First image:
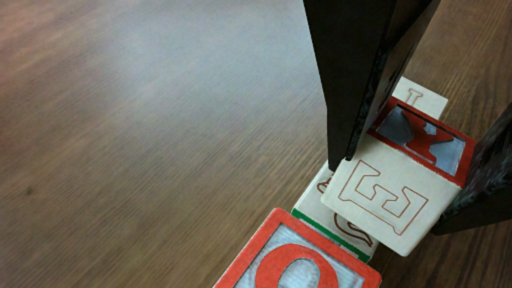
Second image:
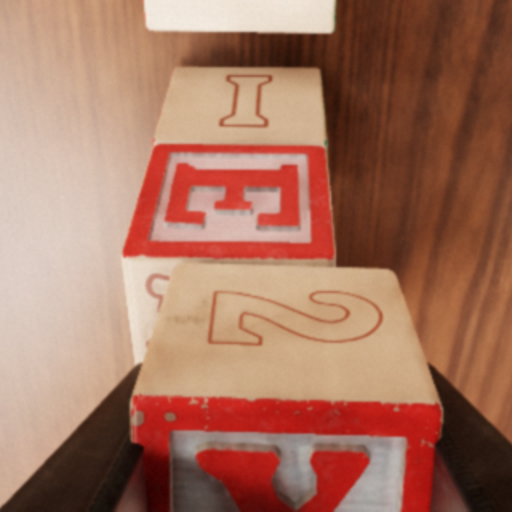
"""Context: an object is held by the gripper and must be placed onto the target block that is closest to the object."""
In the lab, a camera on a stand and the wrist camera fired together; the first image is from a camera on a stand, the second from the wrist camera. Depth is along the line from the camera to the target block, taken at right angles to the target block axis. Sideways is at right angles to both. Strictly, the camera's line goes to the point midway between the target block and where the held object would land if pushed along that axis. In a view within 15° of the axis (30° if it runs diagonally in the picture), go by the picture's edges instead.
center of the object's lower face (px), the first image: (375, 204)
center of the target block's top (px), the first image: (350, 199)
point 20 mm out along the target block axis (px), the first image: (370, 167)
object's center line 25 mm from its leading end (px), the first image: (413, 148)
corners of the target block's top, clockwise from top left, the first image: (333, 150), (405, 193), (371, 258), (292, 207)
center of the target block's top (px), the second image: (230, 338)
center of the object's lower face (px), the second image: (281, 362)
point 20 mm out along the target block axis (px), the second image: (219, 461)
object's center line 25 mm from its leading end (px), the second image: (282, 493)
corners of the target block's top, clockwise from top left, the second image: (118, 256), (336, 258), (327, 409), (138, 406)
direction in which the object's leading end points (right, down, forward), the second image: [0.00, -0.25, 0.97]
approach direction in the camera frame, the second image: [0.01, -0.50, 0.86]
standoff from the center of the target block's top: 5 mm
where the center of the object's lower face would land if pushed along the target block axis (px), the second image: (281, 337)
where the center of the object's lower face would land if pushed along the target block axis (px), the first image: (370, 211)
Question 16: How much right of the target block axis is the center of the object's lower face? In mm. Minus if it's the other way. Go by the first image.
7
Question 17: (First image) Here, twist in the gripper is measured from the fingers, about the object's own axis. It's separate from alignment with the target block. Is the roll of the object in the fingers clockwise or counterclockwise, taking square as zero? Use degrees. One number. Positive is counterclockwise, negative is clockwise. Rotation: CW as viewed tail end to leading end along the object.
-1
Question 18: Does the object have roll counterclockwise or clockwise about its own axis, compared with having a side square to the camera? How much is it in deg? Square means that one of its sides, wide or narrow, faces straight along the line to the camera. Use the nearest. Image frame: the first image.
counterclockwise, 2°
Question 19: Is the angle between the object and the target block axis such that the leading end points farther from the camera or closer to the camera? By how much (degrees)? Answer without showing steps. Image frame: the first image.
closer, 16°
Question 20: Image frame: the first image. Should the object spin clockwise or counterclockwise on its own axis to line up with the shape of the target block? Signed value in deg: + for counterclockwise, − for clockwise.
1
